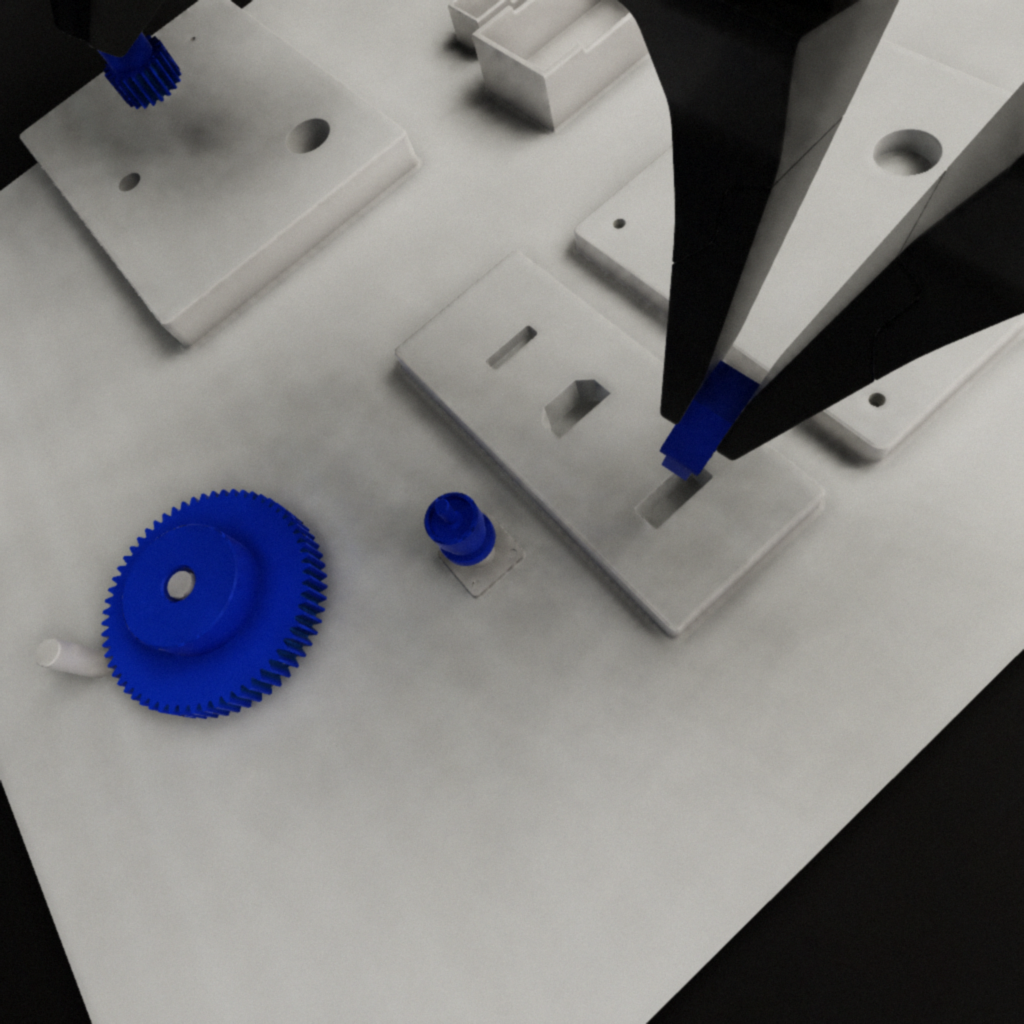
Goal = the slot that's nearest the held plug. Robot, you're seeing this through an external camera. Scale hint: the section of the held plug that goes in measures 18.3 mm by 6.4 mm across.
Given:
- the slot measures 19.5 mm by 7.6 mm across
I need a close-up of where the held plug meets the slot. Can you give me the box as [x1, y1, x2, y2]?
[570, 300, 830, 560]
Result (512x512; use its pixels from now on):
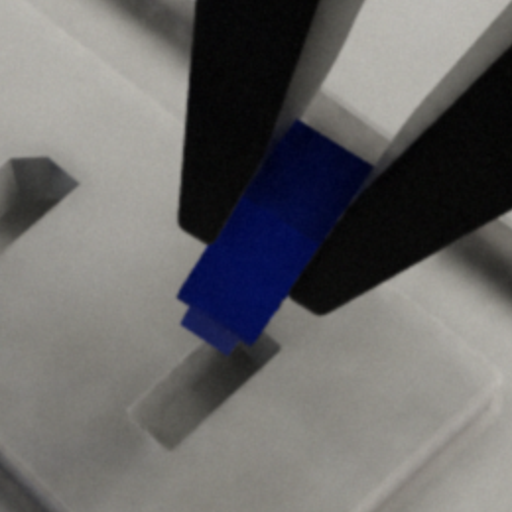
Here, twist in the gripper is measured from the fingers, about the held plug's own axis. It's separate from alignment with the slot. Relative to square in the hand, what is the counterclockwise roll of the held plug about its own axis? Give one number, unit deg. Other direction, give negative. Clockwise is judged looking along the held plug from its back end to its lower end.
-1.2
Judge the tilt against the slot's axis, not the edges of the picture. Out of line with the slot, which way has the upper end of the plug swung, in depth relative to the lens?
Toward the lens
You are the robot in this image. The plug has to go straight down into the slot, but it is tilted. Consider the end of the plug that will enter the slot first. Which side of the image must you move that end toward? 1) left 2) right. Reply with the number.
2
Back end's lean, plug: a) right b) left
a
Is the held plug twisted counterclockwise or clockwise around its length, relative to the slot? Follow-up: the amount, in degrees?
12.3 degrees counterclockwise
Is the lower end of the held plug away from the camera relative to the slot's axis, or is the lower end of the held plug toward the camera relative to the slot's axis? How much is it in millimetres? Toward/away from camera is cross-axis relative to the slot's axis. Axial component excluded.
4.2 mm away
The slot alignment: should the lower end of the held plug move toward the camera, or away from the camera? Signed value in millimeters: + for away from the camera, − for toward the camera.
-4.2
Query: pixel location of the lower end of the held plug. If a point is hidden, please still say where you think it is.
(249, 277)
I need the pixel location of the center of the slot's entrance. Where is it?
(203, 379)
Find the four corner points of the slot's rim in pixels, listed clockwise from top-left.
(124, 411), (237, 310), (282, 348), (167, 451)
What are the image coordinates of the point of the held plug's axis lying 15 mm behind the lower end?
(280, 226)
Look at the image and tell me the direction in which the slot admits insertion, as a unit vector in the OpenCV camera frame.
[0.22, 0.38, 0.90]
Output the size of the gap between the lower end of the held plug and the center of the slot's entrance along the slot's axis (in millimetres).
18.9
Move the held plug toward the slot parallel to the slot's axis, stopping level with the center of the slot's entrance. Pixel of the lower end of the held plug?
(246, 348)
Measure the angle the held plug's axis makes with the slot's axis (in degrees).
13.2
